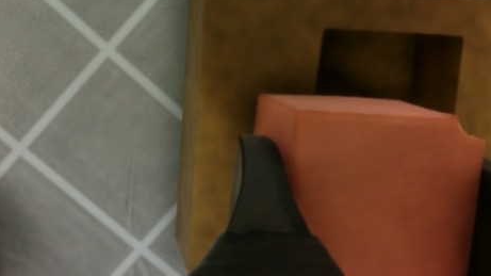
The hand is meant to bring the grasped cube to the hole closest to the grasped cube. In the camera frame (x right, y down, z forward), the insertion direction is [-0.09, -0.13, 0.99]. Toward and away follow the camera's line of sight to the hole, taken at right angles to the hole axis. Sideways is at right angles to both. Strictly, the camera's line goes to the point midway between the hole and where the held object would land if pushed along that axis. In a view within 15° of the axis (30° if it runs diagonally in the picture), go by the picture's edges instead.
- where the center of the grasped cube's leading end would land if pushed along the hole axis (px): (314, 160)
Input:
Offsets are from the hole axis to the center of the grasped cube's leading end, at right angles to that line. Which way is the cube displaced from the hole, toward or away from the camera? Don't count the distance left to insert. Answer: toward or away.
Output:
toward
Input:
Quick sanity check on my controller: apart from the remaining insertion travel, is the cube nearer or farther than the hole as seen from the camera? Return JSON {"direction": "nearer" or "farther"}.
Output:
{"direction": "nearer"}
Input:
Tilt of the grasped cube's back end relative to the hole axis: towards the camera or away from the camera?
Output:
towards
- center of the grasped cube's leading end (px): (321, 165)
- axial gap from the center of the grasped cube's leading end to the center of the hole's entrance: 4.3 mm
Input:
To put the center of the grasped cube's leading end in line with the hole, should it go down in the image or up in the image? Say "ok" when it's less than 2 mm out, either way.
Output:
up
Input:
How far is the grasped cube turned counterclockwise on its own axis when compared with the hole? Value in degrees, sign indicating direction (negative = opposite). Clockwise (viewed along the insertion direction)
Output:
-1
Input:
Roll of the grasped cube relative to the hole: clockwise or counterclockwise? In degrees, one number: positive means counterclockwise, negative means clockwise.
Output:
-1
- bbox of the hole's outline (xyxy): [306, 28, 464, 177]
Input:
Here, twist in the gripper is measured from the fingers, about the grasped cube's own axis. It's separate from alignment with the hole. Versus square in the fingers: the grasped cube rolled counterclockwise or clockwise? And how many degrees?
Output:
0 degrees
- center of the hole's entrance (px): (385, 105)
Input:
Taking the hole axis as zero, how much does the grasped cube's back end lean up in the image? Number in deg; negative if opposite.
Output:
0
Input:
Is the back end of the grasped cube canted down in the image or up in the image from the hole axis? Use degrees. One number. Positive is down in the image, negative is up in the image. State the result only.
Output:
0
